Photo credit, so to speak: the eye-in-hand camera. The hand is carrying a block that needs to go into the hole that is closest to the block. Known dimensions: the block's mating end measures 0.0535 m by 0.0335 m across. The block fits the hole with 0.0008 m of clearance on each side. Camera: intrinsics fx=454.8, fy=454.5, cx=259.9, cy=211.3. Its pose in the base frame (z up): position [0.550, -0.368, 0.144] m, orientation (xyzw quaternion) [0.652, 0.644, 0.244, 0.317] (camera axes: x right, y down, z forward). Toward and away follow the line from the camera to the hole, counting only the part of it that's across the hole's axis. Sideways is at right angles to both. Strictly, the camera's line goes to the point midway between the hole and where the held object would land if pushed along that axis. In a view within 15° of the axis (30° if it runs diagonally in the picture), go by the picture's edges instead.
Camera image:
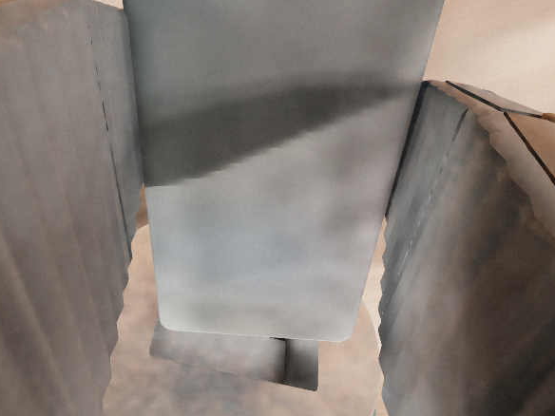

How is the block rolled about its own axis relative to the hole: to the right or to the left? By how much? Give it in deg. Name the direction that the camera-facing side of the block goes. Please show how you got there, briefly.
Across its leading end, its midline runs from (174, 288) to (340, 300)
Matched to the hole, that would run from (175, 287) to (340, 301)
So it's rolled about 1° to the right
=> 1 degree right

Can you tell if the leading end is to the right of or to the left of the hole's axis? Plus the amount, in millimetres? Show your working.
Leading end at (257, 294), hole at (242, 323)
Gap along the axis ≈ 18.7 mm
Pushed straight in, it lands at (241, 322)
Its miss has a component of 0.9 px to the left
Scale that way ≈ 2.98 px/mm
Offset = 0.9 / 2.98 = 0.3 mm
=> 0.3 mm left

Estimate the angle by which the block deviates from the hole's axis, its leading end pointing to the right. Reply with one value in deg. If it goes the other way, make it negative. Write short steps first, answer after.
Leading end at (257, 294)
50 mm back along its center line: (269, 151)
If it were straight, that would be at (320, 184)
The difference has a component of 61.9 px to the left
At about 4.23 px/mm, that's 61.9 / 4.23 = 14.6 mm
Its tail end leans asin(14.6 / 50) = 17° that way, so its leading end points to the right
=> +17

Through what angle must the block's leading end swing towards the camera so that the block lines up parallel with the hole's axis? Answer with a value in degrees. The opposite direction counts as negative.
-5

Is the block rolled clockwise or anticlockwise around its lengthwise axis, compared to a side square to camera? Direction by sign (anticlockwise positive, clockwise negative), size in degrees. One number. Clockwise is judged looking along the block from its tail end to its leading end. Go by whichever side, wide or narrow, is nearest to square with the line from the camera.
+1

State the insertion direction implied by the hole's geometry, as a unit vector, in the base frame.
[0.94, -0.34, 0.00]

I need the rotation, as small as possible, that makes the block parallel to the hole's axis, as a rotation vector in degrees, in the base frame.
[4, 10, -14]

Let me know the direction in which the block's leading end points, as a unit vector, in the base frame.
[0.98, -0.09, 0.18]

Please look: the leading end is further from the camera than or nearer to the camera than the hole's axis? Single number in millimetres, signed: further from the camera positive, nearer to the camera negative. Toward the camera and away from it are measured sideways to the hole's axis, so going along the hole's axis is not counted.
+0.5

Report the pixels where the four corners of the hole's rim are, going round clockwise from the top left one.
(173, 261), (318, 298), (318, 392), (147, 355)

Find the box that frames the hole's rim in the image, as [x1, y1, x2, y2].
[147, 261, 318, 392]

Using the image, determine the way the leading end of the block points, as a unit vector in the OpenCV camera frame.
[-0.06, 0.80, 0.60]

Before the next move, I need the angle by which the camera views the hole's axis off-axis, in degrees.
31

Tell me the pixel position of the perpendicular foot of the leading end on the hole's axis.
(258, 295)

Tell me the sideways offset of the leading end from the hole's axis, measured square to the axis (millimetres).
0.5
